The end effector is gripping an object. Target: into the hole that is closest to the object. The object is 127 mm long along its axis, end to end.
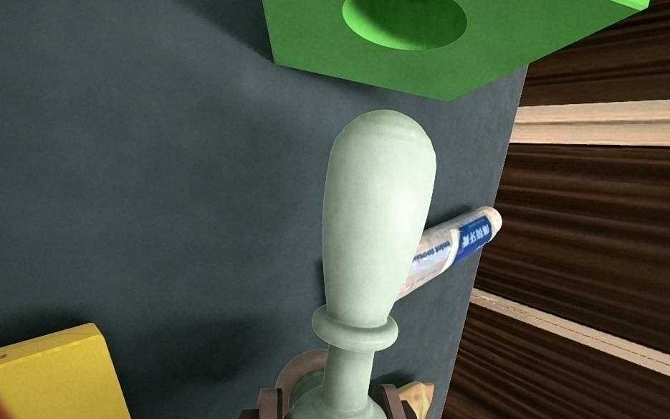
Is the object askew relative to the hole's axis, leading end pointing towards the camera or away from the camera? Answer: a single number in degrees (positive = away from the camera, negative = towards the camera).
+3

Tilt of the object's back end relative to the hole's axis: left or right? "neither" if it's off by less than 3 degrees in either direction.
neither

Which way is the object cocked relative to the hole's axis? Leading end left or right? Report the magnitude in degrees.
1 degree right

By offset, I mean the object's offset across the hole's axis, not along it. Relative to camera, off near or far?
Far

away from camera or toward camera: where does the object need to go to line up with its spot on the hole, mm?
toward camera, 5 mm

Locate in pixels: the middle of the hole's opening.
(403, 22)

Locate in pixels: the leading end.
(391, 111)

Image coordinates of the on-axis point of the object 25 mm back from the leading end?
(377, 196)

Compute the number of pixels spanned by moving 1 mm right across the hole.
3.7

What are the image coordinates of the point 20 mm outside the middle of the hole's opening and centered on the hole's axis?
(392, 100)

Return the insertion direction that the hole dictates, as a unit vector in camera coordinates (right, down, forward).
[0.14, -0.98, -0.15]

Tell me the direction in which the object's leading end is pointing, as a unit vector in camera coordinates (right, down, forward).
[0.17, -0.98, -0.10]

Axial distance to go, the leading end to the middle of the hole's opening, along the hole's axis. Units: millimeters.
22 mm

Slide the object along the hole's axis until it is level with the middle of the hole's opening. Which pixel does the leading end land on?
(403, 31)
